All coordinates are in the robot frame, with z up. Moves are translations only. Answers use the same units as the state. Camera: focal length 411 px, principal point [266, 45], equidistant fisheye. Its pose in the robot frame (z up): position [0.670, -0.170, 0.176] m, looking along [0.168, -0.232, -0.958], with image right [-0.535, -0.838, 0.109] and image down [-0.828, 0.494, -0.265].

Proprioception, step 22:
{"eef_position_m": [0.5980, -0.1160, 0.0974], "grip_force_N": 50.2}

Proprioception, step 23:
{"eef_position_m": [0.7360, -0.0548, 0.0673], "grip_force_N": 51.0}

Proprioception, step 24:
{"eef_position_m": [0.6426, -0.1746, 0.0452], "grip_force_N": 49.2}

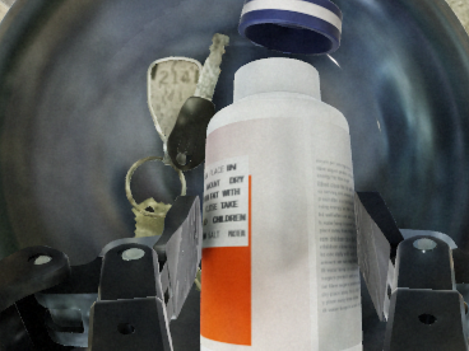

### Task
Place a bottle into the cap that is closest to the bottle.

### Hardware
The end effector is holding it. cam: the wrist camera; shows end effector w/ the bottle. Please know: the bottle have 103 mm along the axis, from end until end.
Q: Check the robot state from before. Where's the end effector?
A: [0.6426, -0.1746, 0.0452]

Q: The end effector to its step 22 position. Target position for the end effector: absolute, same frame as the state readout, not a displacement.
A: [0.5980, -0.1160, 0.0974]
